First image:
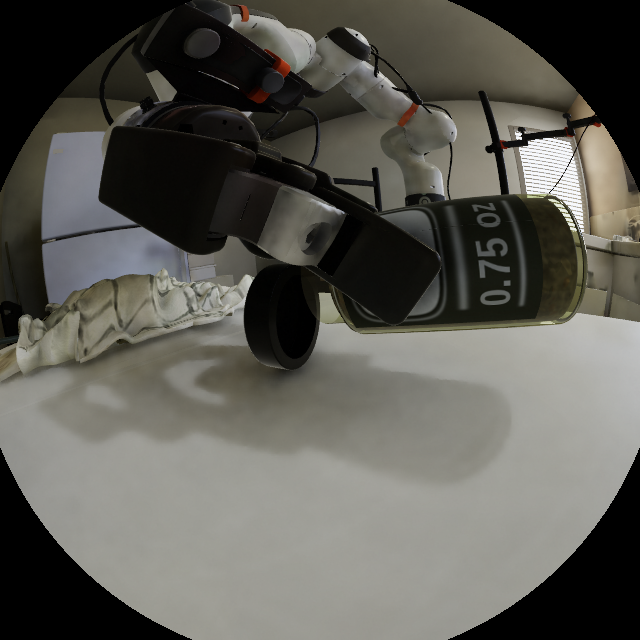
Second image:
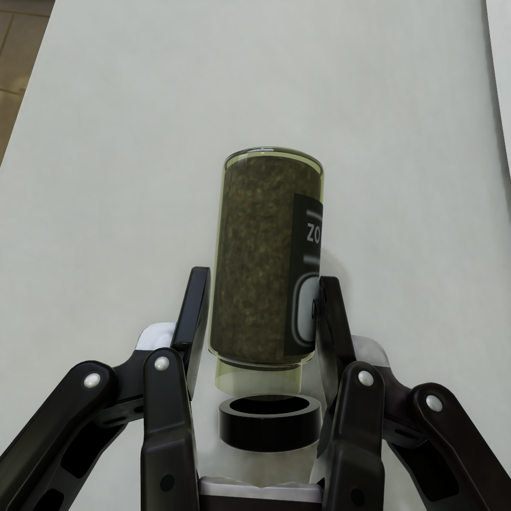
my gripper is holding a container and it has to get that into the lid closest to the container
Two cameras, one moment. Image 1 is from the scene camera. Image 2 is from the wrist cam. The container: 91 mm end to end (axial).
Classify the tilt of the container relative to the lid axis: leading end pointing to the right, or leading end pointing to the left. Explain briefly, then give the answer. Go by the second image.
Leading end at (257, 384)
50 mm back along its center line: (266, 260)
If it were straight, that would be at (253, 262)
The difference has a component of 13.0 px to the right
At about 2.33 px/mm, that's 13.0 / 2.33 = 5.6 mm
Its rear end leans asin(5.6 / 50) = 6° that way, so its leading end points to the left
Final answer: left
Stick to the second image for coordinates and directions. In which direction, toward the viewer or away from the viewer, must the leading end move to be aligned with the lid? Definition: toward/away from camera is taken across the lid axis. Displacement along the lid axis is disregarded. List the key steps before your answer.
The second image: leading end at (257, 384), lid at (269, 403)
The first image: leading end at (325, 281), lid at (299, 316)
Let g be the gap along the axis, d the offset away from the second image's camera, and s the offset to the right in the second image
s ≈ -4.8 mm
In the second image it looks 7.0 mm out along the axis: 0.98 g + 0.22 d = 7.0
In the first image it looks -15.0 mm across the axis (down is positive): 0.97 d + 0.25 s = -15.0
Solving: g = 10.3 mm, d = -14.2 mm
Final answer: away
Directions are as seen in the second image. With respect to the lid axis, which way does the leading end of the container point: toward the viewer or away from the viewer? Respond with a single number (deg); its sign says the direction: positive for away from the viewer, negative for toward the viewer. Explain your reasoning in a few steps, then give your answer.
If it were straight, the container would be seen about 80° from end-on
It's seen about 72° from end-on
Its rear end leans 80 - 72 = 8° toward the viewer, so its leading end points away from the viewer
Final answer: 8
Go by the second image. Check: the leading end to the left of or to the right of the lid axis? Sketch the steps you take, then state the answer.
Leading end at (257, 384), lid at (269, 403)
Gap along the axis ≈ 10.4 mm
Pushed straight in, it lands at (258, 412)
Its miss has a component of 11.4 px to the left
Scale that way ≈ 2.4 px/mm
Offset = 11.4 / 2.4 = 4.8 mm
Final answer: left
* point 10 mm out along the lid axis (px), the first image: (321, 318)
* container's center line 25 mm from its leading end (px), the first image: (385, 272)
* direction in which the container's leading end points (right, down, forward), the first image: [-0.86, 0.05, 0.52]
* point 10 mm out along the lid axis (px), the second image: (268, 379)
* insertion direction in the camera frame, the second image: [0.03, 0.97, -0.23]
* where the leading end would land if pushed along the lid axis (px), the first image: (302, 281)
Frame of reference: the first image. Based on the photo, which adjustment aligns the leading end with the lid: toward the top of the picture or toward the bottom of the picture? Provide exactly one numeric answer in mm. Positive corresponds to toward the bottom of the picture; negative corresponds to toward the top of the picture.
14.8
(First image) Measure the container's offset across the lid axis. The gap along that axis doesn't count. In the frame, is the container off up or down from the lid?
up
